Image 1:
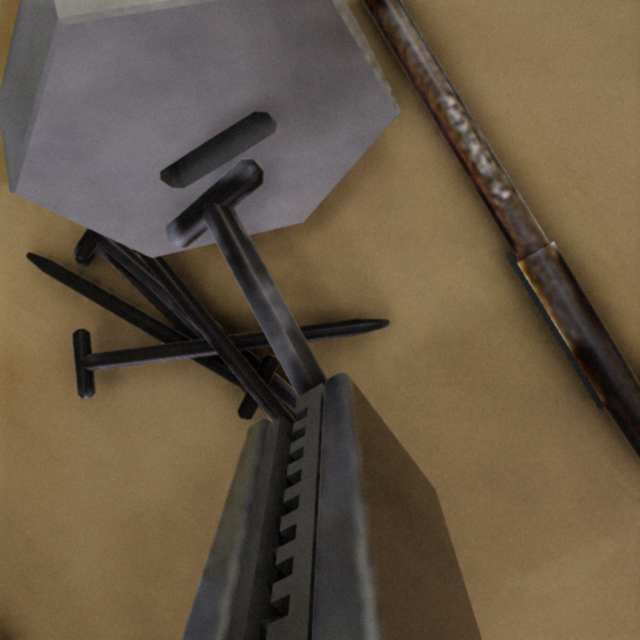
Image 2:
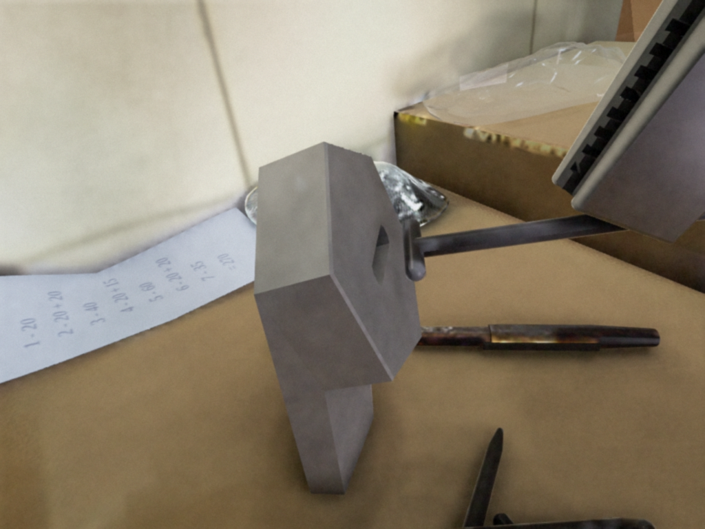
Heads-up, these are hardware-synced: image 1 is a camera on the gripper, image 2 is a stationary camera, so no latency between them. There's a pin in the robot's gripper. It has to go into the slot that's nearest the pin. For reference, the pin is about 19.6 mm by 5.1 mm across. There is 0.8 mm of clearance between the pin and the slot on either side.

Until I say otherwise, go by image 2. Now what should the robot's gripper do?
Swing the pin's rear end 7° toward the top of the picture and 12° nearer to the camera, pivoting on its leading end. Turn it 9° clockwise, as seen from its rear end. Shift the pin 0.6 mm toward the top of the picture and 3.4 mm further from the camera. Then slide it straight in.
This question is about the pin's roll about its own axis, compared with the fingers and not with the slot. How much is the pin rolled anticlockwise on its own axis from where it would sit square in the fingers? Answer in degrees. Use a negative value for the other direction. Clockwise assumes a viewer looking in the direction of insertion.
10
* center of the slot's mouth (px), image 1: [217, 151]
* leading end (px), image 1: [207, 192]
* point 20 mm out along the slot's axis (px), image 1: [250, 256]
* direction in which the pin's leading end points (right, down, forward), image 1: [-0.48, -0.86, 0.19]
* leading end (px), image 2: [403, 250]
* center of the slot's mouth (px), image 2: [381, 253]
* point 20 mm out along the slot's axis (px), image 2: [458, 232]
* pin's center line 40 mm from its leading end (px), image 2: [578, 226]
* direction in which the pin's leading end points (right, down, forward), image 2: [-0.98, 0.13, 0.17]
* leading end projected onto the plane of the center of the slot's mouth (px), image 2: [378, 257]
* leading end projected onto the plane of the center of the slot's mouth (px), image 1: [197, 158]
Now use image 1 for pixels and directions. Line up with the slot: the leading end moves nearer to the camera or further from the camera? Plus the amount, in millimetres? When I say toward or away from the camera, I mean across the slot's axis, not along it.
nearer, 0.2 mm
